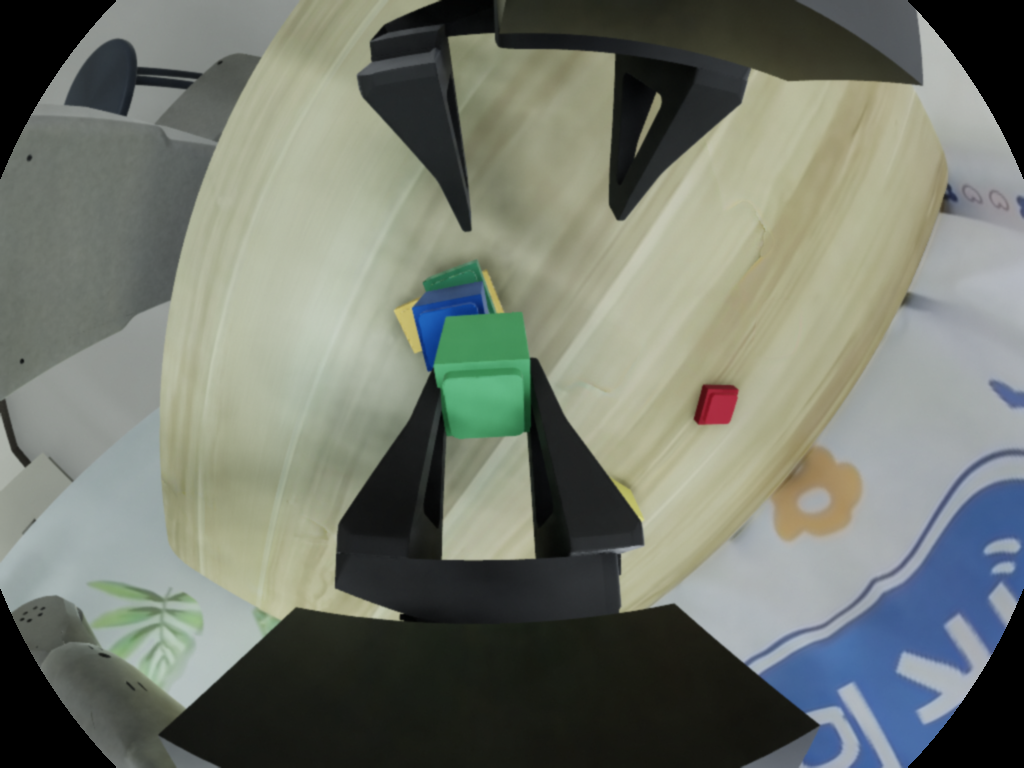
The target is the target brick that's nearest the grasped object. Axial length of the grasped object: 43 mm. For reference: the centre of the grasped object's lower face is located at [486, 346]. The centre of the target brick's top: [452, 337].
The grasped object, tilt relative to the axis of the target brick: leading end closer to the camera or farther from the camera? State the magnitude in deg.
closer, 10°
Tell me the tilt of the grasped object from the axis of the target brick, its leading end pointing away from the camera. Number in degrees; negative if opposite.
-10
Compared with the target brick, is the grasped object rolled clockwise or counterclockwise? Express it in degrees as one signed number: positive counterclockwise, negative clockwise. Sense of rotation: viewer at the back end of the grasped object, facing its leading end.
-6
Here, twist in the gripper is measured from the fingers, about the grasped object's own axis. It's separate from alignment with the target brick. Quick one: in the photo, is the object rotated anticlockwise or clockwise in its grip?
It's rotated anticlockwise in its grip.
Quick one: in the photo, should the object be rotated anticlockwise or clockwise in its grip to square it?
It should be rotated clockwise in its grip.
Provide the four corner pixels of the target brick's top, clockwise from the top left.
[416, 314], [476, 302], [487, 360], [429, 370]
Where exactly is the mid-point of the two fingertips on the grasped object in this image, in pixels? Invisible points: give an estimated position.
[486, 367]
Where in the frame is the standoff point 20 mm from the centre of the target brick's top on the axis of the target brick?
[447, 352]
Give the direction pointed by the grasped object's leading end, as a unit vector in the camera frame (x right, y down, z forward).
[-0.04, -0.57, 0.82]
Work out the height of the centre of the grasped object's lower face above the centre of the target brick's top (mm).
4.6 mm
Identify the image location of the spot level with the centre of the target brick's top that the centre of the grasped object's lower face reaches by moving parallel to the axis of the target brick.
[486, 343]
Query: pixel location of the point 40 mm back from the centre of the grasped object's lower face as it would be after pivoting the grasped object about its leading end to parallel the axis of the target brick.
[485, 385]
